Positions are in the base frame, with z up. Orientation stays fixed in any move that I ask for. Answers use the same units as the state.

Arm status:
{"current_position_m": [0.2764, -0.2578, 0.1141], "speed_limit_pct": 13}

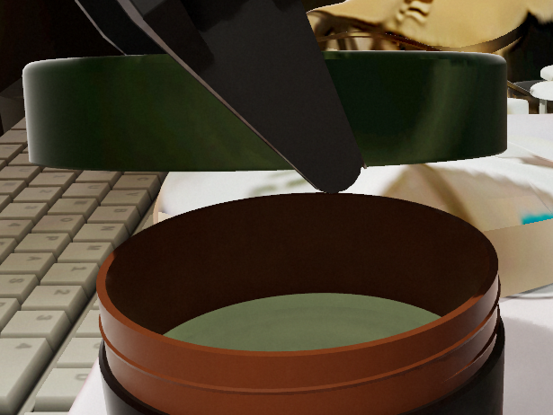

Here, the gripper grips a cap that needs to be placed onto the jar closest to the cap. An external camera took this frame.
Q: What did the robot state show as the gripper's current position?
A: [0.2764, -0.2578, 0.1141]
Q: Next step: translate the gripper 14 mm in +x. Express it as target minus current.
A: [0.0140, 0.0000, 0.0000]
